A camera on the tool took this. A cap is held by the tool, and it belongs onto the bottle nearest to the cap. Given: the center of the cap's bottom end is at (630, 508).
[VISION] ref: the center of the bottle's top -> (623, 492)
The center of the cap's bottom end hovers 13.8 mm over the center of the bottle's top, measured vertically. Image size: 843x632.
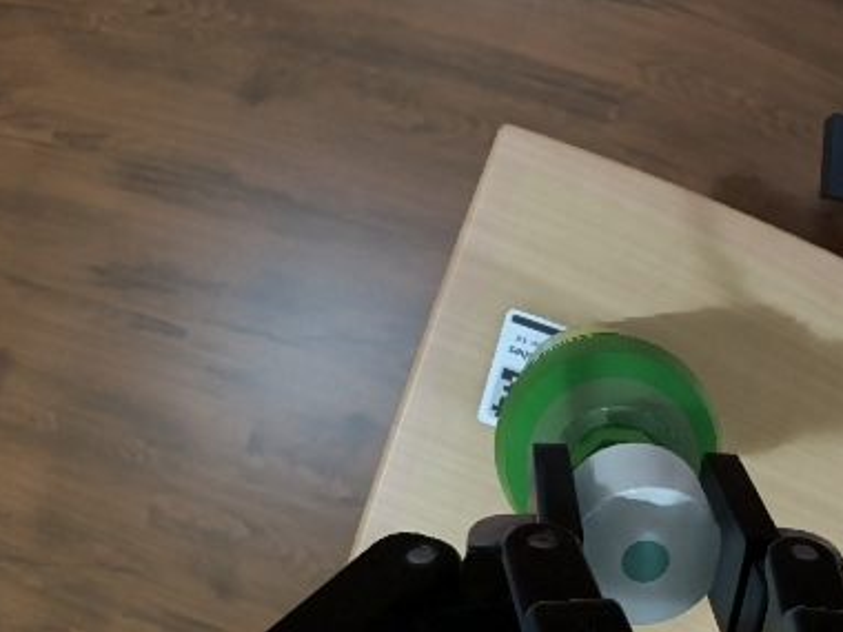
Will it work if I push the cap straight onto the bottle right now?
Not yet. Tilt the cap's back end 4° to the left and 15° toward the top of the picture, pivoting on its leading end. Then push it straight on.
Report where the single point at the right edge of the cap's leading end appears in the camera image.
(702, 507)
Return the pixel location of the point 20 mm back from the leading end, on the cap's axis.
(644, 559)
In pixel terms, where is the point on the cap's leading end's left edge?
(556, 509)
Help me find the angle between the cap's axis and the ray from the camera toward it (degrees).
29°
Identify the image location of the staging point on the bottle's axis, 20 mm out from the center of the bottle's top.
(630, 513)
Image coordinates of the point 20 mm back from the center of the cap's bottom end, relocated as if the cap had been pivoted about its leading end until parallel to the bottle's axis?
(638, 533)
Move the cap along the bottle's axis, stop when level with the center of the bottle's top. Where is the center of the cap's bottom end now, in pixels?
(625, 493)
